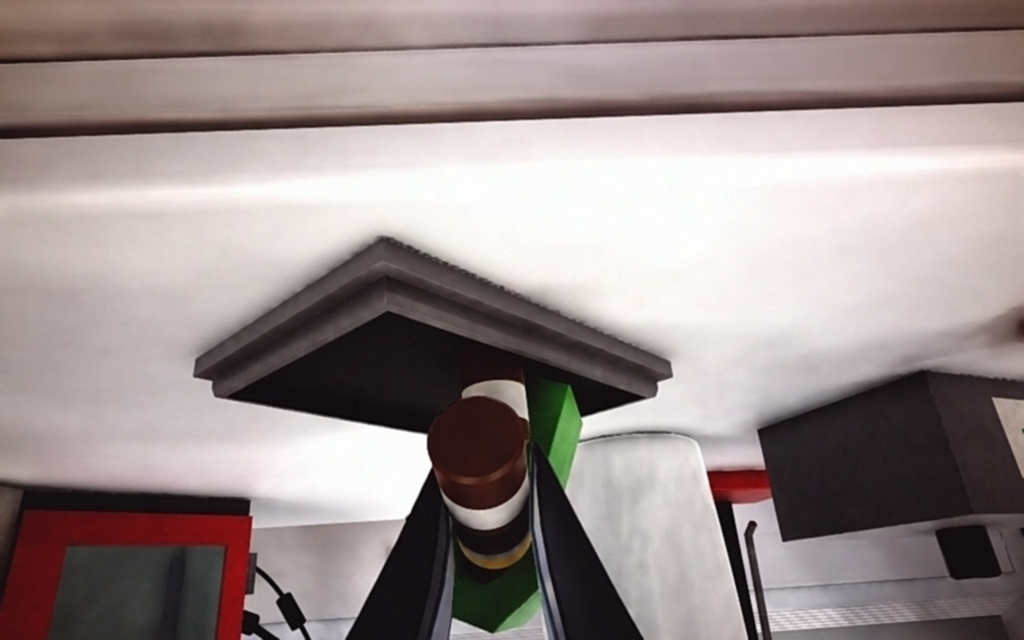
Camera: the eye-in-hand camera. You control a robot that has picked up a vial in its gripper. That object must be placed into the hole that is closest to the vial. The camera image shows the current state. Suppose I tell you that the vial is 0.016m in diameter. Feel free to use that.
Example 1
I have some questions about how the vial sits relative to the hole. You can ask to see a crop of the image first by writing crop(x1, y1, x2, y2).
crop(340, 330, 650, 640)
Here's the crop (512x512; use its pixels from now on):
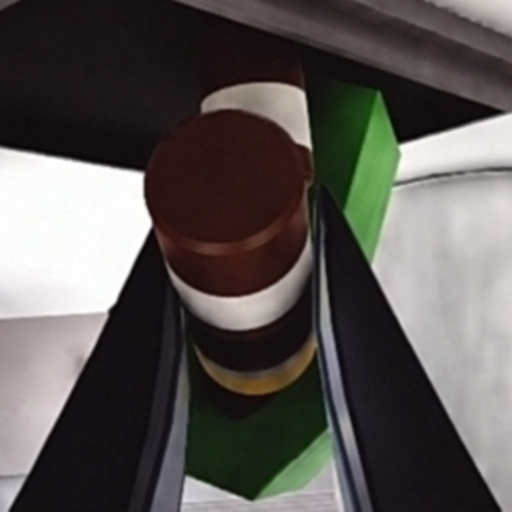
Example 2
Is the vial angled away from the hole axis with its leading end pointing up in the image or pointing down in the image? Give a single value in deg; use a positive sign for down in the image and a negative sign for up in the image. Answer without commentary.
+15
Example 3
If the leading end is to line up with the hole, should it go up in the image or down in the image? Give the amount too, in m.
Down, 0.001 m
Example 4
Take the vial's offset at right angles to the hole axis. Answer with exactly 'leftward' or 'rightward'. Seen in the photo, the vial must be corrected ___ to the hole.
leftward
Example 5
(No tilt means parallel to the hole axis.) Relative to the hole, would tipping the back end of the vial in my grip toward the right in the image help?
No
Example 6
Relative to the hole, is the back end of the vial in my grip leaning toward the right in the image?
Yes
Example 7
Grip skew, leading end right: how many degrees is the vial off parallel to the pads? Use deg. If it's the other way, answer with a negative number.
+1
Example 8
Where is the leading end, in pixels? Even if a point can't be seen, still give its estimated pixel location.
(256, 332)
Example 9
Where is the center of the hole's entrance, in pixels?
(226, 352)
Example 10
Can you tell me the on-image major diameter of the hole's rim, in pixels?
132 px
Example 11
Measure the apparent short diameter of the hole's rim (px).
120 px
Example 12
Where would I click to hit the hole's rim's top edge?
(228, 288)
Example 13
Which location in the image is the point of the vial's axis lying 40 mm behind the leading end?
(225, 186)
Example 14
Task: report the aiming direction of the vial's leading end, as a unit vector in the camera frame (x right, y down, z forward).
[0.06, 0.62, 0.78]
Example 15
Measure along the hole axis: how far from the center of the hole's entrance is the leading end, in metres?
Unclear from nearly end-on: probably 0.014 to 0.031 m. A look from the side would settle it.
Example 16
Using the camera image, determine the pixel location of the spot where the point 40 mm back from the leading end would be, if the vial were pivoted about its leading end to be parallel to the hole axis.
(169, 293)
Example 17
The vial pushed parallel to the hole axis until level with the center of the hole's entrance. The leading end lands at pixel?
(288, 346)
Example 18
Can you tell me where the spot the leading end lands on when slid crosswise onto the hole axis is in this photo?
(185, 339)
